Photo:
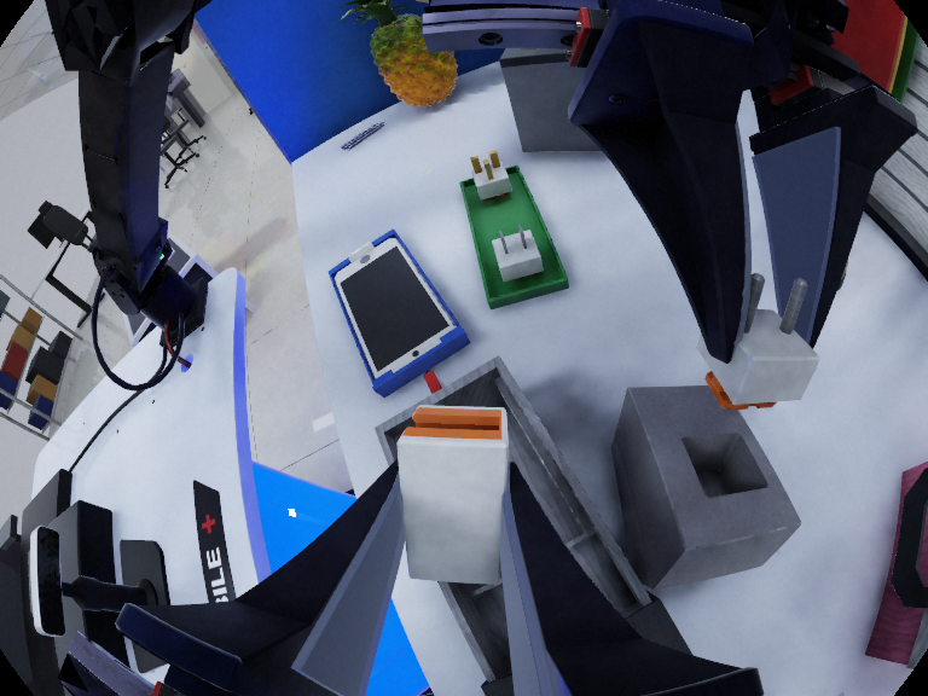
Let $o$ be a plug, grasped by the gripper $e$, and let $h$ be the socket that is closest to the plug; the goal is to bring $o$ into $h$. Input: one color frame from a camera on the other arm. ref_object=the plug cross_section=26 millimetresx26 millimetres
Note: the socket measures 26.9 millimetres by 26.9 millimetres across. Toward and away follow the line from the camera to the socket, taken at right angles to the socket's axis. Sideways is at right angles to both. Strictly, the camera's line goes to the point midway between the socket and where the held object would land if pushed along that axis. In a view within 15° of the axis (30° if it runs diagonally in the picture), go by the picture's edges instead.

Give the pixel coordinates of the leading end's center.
(740, 392)

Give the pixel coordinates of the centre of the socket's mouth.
(725, 462)

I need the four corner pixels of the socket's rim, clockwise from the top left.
(680, 437), (739, 432), (769, 487), (706, 497)

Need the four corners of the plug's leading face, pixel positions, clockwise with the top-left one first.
(700, 376), (755, 374), (779, 408), (722, 412)

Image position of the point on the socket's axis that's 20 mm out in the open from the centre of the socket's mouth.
(747, 418)

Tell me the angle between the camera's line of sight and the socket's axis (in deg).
50°

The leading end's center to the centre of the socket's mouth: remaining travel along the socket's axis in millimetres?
30 mm

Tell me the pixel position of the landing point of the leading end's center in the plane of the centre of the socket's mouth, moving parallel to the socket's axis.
(707, 463)

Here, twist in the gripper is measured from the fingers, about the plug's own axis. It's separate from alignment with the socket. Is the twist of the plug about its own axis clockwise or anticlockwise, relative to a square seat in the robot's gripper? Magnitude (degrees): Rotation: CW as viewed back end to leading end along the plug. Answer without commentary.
clockwise, 2°
